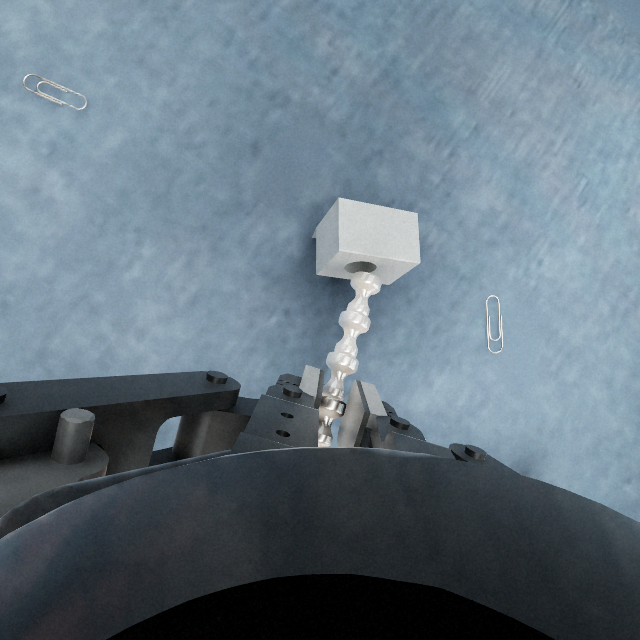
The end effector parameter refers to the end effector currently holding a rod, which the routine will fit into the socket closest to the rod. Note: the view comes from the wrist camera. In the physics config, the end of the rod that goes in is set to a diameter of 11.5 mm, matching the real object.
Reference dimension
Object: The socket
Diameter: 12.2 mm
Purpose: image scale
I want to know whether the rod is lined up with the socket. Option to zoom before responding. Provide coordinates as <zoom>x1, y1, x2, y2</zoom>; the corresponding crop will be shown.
<zoom>290, 240, 430, 380</zoom>
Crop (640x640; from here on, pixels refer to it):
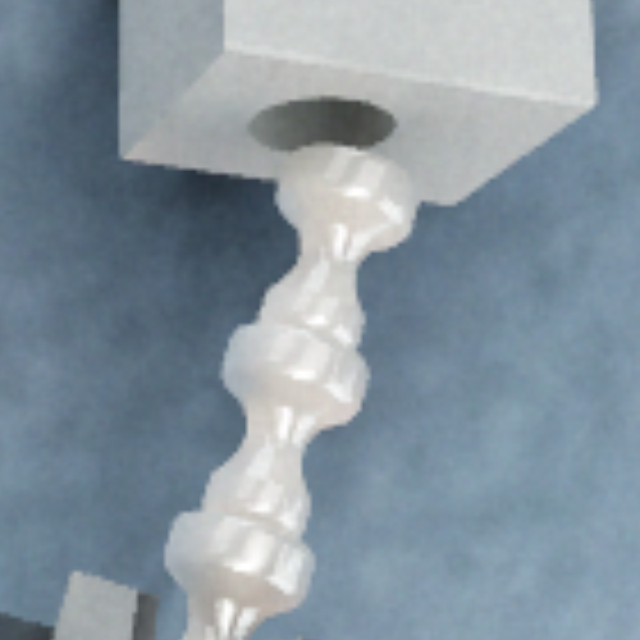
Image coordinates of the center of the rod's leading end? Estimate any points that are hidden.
(354, 172)
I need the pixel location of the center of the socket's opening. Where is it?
(321, 127)
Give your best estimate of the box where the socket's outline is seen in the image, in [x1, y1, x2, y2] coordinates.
[247, 97, 396, 154]
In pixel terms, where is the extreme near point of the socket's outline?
(320, 97)
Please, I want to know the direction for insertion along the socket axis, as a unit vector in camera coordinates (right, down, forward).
[0.01, -0.96, 0.28]
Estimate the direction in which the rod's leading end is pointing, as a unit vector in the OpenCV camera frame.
[0.29, -0.91, 0.29]
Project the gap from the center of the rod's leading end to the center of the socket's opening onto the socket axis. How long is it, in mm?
3.4 mm
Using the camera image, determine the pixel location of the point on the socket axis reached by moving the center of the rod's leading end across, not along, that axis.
(322, 165)
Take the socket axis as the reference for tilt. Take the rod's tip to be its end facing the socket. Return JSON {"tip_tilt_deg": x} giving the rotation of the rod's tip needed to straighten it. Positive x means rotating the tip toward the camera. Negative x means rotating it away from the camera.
{"tip_tilt_deg": 3}
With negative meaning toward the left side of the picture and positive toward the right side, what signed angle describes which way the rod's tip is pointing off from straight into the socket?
+16°
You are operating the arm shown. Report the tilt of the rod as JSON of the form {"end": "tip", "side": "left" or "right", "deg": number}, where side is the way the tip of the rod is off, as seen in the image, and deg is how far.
{"end": "tip", "side": "right", "deg": 16}
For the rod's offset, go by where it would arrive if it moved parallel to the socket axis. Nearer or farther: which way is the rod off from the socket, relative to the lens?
Farther
